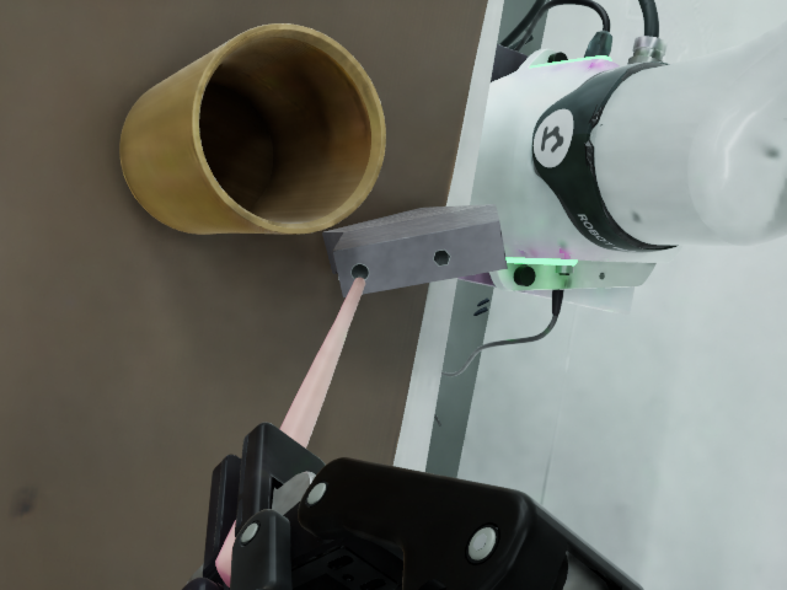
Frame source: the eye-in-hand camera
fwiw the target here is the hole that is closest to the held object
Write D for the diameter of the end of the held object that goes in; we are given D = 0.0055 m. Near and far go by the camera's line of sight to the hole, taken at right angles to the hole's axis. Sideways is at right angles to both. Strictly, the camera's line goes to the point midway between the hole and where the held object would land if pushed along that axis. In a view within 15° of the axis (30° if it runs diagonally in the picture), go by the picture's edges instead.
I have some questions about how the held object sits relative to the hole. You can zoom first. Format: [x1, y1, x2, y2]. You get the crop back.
[320, 190, 450, 320]
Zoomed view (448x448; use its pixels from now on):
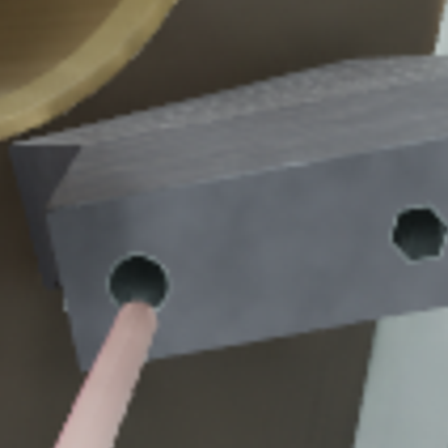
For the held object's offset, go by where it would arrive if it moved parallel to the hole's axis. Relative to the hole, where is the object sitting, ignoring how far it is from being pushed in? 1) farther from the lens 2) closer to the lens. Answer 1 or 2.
2
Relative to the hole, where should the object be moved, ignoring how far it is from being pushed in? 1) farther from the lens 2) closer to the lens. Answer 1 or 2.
1
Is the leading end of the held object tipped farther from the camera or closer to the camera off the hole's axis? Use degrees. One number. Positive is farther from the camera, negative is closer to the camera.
1
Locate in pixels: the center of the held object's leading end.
[138, 318]
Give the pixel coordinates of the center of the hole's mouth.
[138, 284]
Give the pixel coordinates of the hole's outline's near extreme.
[149, 258]
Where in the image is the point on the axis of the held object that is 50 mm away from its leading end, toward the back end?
[90, 432]
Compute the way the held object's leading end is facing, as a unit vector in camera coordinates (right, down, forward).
[0.07, -0.27, 0.96]
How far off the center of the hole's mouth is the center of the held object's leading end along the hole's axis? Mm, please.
42.3 mm
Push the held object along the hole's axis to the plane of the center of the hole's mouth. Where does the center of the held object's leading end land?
[171, 238]
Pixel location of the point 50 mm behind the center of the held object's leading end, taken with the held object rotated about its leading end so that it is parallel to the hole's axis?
[89, 439]
